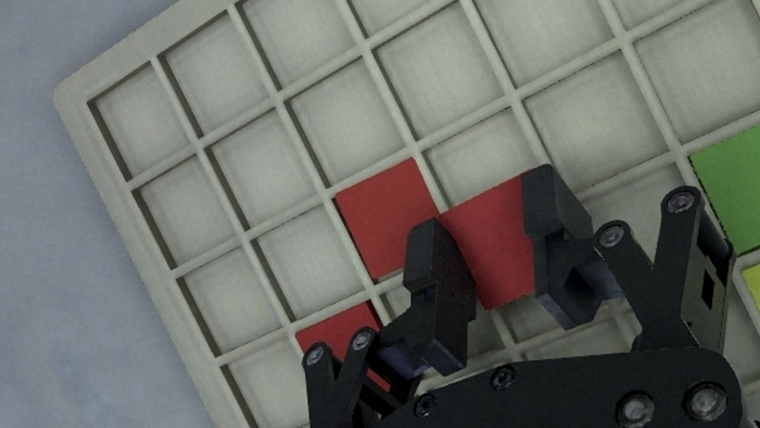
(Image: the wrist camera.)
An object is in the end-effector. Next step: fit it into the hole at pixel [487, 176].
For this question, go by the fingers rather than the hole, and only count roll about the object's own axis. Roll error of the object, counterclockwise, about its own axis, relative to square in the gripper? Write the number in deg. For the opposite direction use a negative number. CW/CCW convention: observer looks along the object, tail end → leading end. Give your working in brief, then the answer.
Across its leading end, its midline runs from (485, 190) to (535, 287)
Square in the fingers, that would run from (486, 190) to (535, 288)
So it's rolled about 1° counterclockwise
Answer: 1
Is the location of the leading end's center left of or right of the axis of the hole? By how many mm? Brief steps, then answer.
Leading end at (510, 239), hole at (487, 176)
Gap along the axis ≈ 14.7 mm
Pushed straight in, it lands at (523, 227)
Its miss has a component of 36.7 px right
Scale that way ≈ 3.88 px/mm
Offset = 36.7 / 3.88 = 9.5 mm
Answer: Right, 9.5 mm
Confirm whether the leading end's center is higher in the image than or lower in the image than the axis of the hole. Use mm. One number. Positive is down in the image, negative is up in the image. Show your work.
Leading end at (510, 239), hole at (487, 176)
Gap along the axis ≈ 14.7 mm
Pushed straight in, it lands at (523, 227)
Its miss has a component of 49.3 px down in the image
Scale that way ≈ 3.9 px/mm
Offset = 49.3 / 3.9 = 12.6 mm
Answer: 12.6
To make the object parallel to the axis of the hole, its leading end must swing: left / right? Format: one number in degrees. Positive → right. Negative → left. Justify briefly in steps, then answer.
Leading end at (510, 239)
10 mm back along its center line: (498, 250)
If it were straight, that would be at (501, 248)
The difference has a component of 2.6 px left
At about 4.39 px/mm, that's 2.6 / 4.39 = 0.6 mm
Its tail end leans asin(0.6 / 10) = 3° that way, so its leading end points right
Answer: -3
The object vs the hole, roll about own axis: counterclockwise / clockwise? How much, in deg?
Counterclockwise, 1 degree
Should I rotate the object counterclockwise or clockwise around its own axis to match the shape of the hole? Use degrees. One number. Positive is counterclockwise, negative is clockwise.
-1
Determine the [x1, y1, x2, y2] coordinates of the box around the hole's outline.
[420, 104, 558, 244]
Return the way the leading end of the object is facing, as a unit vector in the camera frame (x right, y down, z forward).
[0.37, -0.22, 0.91]
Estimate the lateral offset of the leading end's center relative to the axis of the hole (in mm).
15.8 mm
